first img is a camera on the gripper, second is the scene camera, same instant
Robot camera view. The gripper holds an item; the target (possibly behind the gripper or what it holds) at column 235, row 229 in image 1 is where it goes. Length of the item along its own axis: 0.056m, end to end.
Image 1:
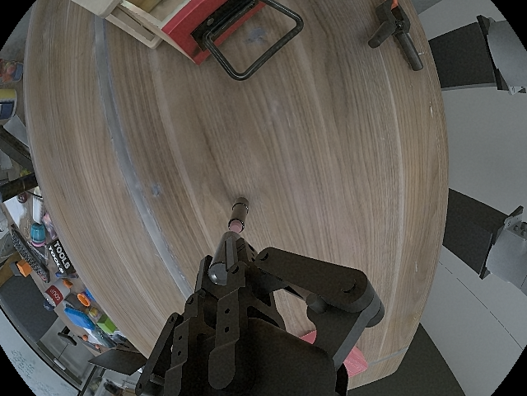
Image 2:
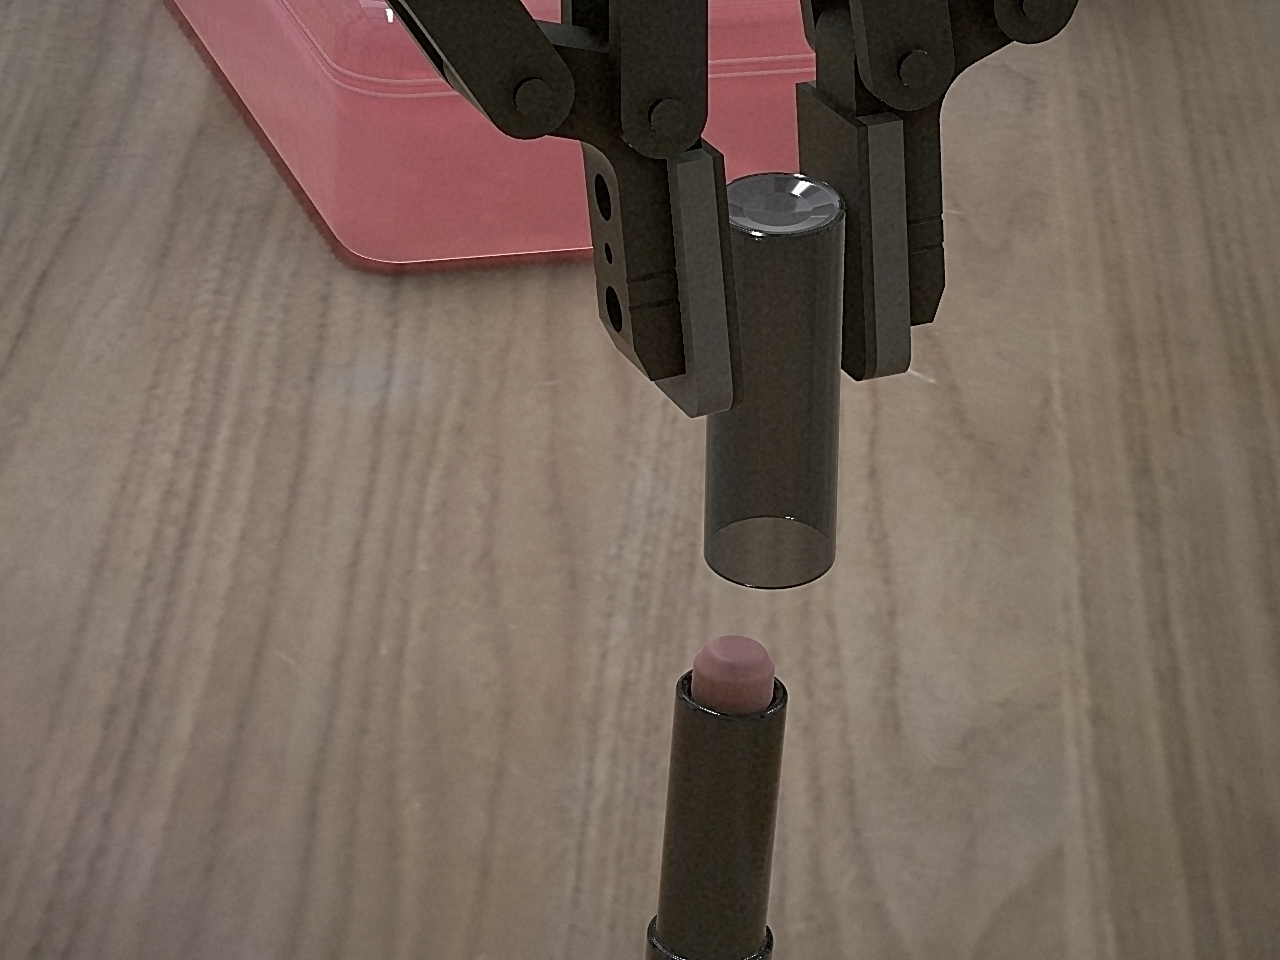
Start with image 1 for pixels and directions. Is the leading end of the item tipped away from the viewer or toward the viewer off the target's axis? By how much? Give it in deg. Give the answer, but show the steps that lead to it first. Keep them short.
If it were straight, the item would be seen about 31° from end-on
It's seen about 23° from end-on
Its rear end leans 31 - 23 = 8° toward the viewer, so its leading end points away from the viewer
=> away, 8 degrees
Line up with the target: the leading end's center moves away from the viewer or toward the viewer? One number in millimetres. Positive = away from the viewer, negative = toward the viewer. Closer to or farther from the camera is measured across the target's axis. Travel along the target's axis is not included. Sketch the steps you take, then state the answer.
Image 1: leading end at (231, 241), target at (235, 229)
Image 2: leading end at (769, 552), target at (735, 647)
Let g be the gap along the axis, d the offset away from image 1's camera, and s the offset to the right in image 1
s ≈ -0.7 mm
In image 1 it looks 11.0 mm out along the axis: 0.46 g + 0.89 d = 11.0
In image 2 it looks 13.6 mm out along the axis: 0.88 g + 0.41 d + 0.25 s = 13.6
Solving: g = 13.0 mm, d = 5.6 mm
=> -5.6
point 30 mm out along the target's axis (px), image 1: (231, 245)
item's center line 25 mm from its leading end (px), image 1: (227, 253)
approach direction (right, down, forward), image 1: [-0.01, -0.31, 0.95]
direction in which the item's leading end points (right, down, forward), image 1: [-0.04, -0.19, 0.98]
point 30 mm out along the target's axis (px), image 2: (752, 457)
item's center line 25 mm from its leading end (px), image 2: (772, 401)
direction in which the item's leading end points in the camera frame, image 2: [0.00, 0.84, 0.54]
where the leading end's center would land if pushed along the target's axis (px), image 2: (762, 634)
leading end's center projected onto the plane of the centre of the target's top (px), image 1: (233, 234)
